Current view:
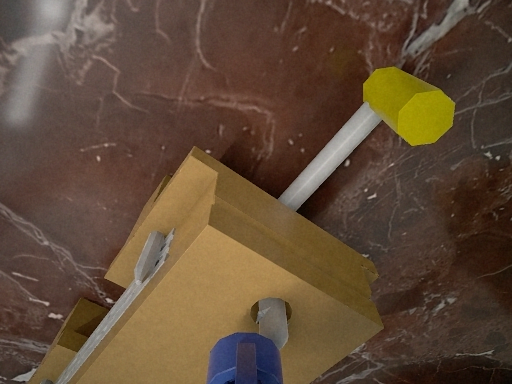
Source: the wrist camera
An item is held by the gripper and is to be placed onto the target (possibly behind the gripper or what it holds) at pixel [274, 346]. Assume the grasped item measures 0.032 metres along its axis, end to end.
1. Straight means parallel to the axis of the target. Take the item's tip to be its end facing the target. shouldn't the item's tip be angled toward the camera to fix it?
yes
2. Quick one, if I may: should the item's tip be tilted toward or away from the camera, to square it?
Toward
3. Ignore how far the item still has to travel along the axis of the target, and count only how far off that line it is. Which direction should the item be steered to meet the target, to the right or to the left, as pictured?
It should be steered to the right.
